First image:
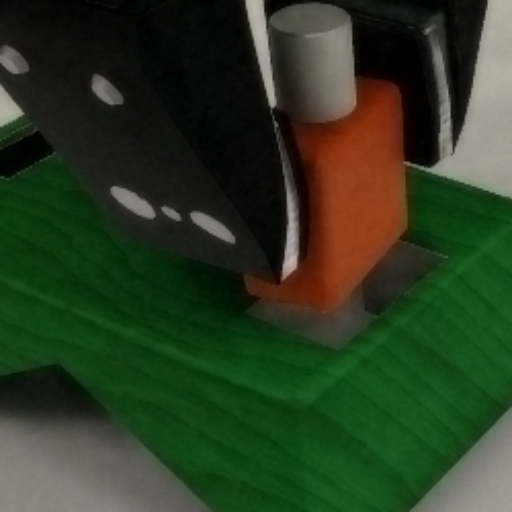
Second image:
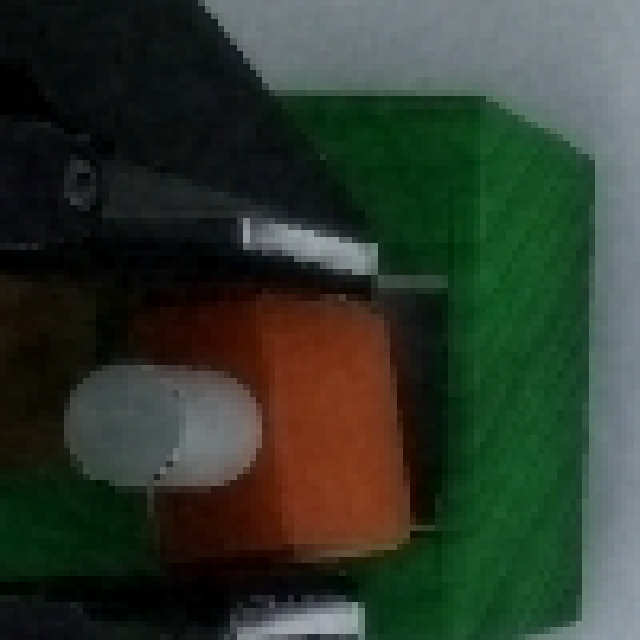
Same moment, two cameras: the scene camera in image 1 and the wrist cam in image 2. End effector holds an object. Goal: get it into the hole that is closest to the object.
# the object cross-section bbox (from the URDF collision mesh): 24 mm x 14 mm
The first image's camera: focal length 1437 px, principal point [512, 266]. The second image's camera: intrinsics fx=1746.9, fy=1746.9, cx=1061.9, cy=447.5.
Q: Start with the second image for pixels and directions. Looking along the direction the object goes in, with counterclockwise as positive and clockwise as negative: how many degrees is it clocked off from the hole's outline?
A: 10°
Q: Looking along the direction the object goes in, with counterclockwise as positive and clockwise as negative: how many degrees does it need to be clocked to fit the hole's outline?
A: -10°
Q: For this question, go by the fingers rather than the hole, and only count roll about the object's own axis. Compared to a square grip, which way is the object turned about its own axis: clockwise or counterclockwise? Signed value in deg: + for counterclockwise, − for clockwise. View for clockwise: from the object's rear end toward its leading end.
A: 10
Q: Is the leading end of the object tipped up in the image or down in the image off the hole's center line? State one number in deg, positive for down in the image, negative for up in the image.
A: 0
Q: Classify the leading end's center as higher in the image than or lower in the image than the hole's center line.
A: lower
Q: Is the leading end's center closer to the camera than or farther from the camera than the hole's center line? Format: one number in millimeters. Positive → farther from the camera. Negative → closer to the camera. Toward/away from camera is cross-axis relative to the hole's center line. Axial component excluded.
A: 0.2
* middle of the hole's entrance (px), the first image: [348, 279]
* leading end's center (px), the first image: [329, 266]
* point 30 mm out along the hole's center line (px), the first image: [334, 83]
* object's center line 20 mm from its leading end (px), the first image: [318, 135]
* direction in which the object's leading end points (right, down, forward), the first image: [0.00, 0.84, 0.55]
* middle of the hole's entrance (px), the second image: [362, 401]
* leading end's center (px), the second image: [339, 435]
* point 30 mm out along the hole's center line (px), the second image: [200, 387]
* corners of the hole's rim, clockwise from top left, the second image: [286, 268], [446, 272], [438, 535], [277, 529]
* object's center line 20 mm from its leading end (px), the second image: [231, 430]
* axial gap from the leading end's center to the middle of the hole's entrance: 4.1 mm
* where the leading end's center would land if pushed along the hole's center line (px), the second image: [358, 435]
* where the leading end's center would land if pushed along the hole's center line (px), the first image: [331, 291]
